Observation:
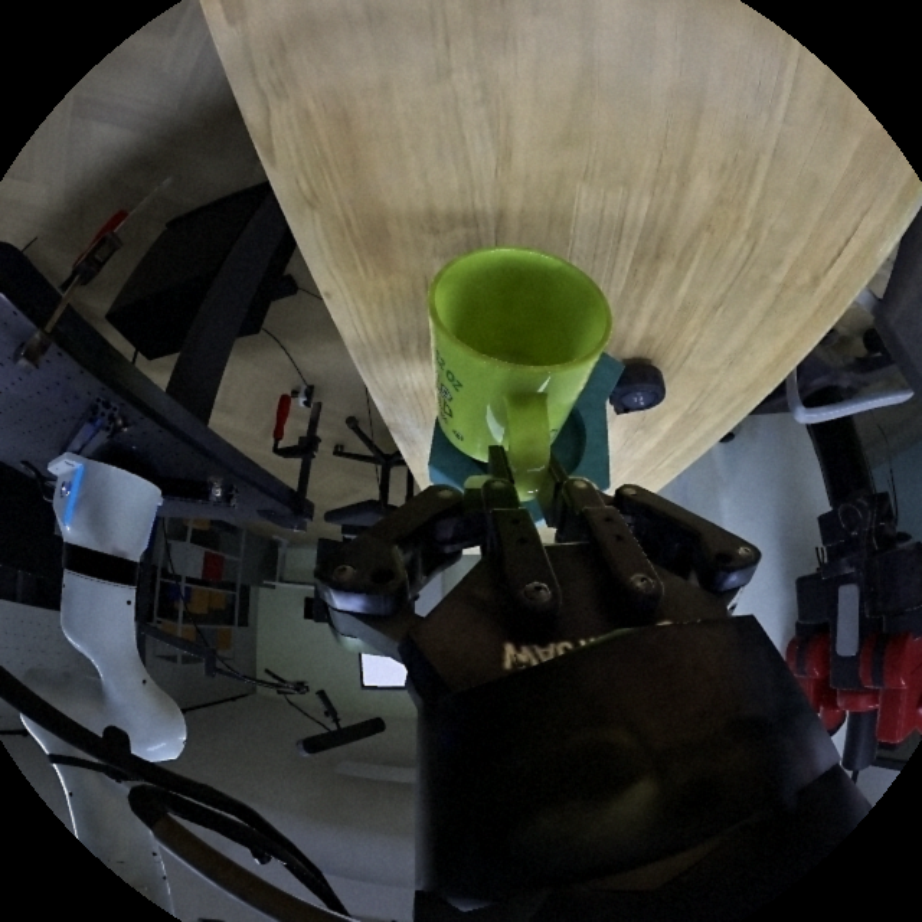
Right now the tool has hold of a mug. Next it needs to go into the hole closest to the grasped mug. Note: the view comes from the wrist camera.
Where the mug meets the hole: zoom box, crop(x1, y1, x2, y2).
crop(380, 250, 670, 540)
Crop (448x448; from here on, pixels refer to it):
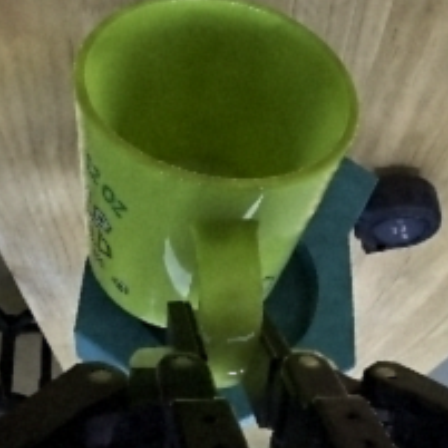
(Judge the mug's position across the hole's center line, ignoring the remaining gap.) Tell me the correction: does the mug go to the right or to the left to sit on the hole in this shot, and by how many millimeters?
To the right, 20.8 millimeters
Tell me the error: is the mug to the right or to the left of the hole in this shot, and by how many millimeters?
To the left, 20.8 millimeters
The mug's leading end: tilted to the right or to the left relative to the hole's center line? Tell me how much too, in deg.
1 deg right
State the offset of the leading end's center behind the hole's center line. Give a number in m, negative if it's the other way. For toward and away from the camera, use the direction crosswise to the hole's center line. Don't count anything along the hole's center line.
0.0013
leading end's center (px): (185, 240)
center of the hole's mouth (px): (224, 274)
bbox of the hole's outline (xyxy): [125, 193, 318, 369]
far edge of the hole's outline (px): (247, 198)
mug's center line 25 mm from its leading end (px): (192, 207)
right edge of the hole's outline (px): (317, 306)
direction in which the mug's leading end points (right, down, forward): [-0.02, 0.39, 0.92]
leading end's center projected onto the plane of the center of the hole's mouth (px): (181, 256)
